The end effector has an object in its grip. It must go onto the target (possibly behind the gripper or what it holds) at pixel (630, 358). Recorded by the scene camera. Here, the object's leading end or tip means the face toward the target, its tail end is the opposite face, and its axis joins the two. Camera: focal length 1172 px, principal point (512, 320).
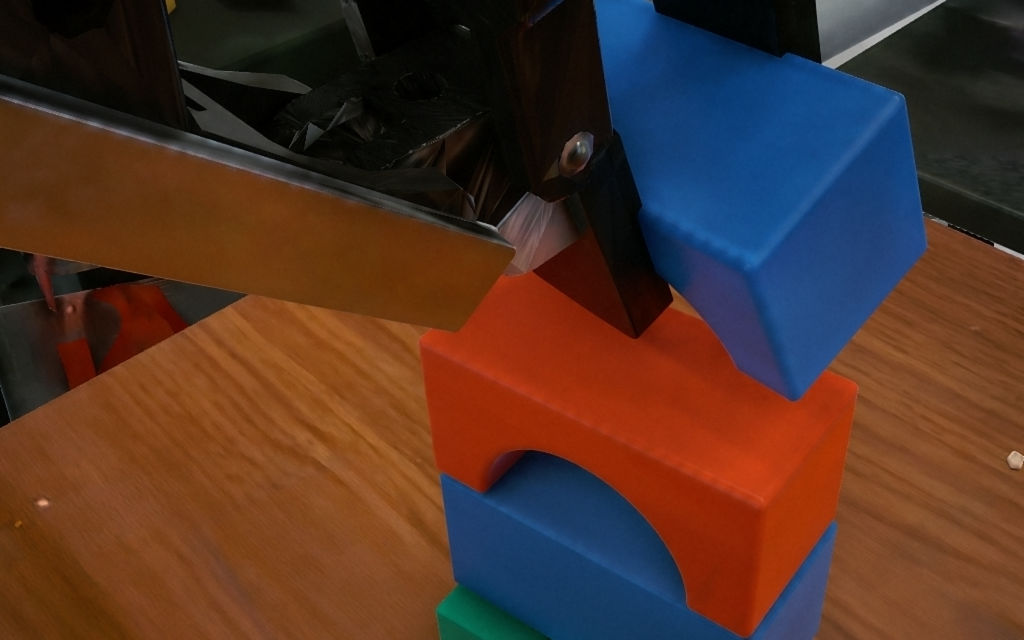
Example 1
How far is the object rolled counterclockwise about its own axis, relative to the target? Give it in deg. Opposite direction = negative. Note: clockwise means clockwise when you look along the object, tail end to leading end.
-11
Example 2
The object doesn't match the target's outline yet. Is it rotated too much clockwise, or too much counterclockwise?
It's rotated too much clockwise.
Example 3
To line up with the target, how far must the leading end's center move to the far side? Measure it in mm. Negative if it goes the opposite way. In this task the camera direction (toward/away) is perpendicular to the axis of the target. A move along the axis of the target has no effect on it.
-9.2
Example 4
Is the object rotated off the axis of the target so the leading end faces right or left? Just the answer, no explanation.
right
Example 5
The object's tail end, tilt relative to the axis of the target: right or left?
left
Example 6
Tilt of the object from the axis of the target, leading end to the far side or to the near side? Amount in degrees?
far side, 16 degrees
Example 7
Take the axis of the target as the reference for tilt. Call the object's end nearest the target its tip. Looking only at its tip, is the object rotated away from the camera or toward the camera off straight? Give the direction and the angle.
Away from the camera, 16°
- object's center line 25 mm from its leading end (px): (645, 119)
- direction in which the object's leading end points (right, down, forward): [0.36, 0.55, 0.75]
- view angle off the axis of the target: 49 degrees
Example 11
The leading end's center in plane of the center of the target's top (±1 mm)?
no
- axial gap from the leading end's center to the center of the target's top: 16.0 mm
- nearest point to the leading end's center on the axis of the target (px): (631, 273)
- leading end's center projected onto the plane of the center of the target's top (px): (688, 321)
